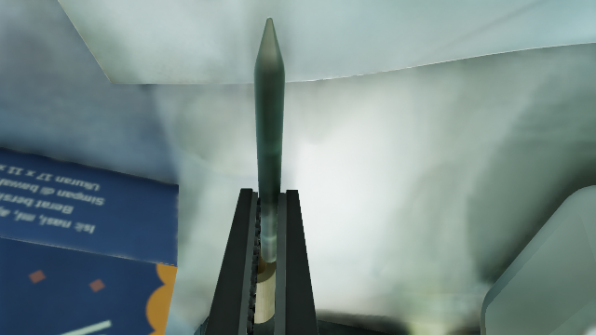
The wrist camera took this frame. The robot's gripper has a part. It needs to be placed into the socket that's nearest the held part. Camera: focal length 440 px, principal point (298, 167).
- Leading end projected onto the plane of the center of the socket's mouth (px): (269, 256)

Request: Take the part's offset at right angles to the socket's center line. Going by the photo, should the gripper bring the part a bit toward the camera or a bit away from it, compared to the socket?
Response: A bit toward the camera, 4.3 mm.

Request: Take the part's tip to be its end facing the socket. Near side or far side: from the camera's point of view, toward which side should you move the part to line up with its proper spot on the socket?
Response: Near side
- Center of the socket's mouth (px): (256, 265)

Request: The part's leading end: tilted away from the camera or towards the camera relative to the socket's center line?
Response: Away

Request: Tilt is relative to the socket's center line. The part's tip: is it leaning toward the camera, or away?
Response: away
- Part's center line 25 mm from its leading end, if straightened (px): (269, 226)
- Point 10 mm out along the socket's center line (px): (255, 254)

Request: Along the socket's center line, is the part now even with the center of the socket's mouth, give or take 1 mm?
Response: Yes
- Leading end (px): (269, 255)
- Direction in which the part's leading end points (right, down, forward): [-0.06, 0.55, 0.84]
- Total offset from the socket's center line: 8.0 mm
